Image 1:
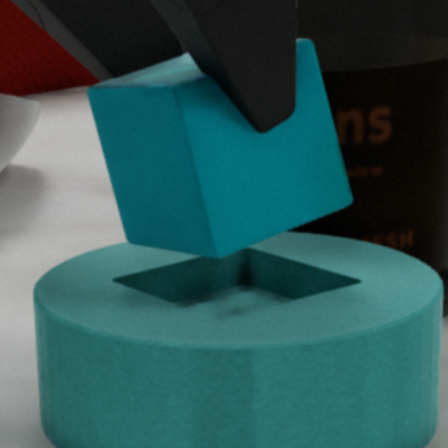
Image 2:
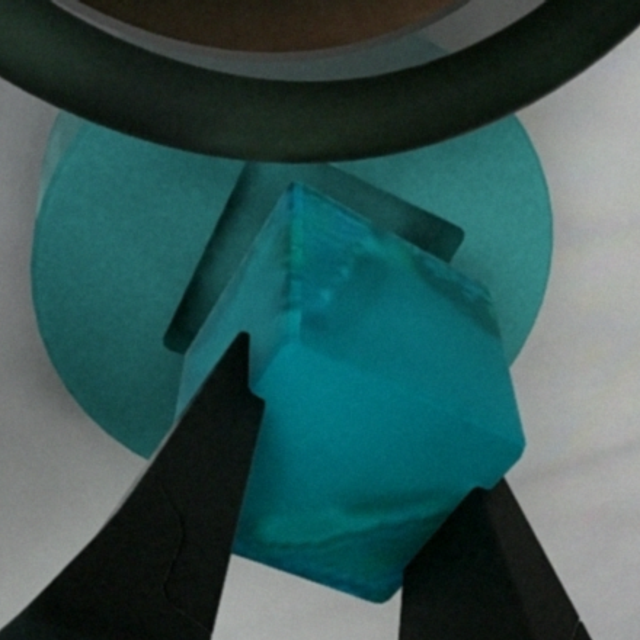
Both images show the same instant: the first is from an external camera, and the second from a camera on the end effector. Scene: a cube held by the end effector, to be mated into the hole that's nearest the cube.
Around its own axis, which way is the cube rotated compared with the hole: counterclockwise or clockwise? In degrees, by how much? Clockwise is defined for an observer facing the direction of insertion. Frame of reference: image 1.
3° clockwise
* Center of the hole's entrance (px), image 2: (313, 286)
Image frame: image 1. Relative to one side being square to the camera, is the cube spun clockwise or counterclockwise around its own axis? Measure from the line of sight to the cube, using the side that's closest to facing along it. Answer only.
Counterclockwise
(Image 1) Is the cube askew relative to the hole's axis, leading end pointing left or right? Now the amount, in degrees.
11° right
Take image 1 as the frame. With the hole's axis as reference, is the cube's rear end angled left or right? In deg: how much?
11° left
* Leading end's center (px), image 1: (235, 225)
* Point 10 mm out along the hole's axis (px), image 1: (231, 238)
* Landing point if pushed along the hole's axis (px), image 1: (236, 279)
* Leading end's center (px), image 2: (334, 319)
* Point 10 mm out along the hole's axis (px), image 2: (324, 312)
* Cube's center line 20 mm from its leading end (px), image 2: (339, 393)
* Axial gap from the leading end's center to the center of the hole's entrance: 1.33 cm
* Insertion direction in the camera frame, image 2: [-0.30, -0.51, 0.81]
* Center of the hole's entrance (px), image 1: (231, 279)
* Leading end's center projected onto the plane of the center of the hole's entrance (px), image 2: (318, 284)
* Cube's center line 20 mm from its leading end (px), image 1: (217, 142)
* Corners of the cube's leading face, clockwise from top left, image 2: (293, 173), (494, 286), (367, 438), (174, 353)
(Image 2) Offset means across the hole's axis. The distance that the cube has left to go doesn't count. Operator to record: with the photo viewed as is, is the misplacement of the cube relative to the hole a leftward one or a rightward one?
Rightward
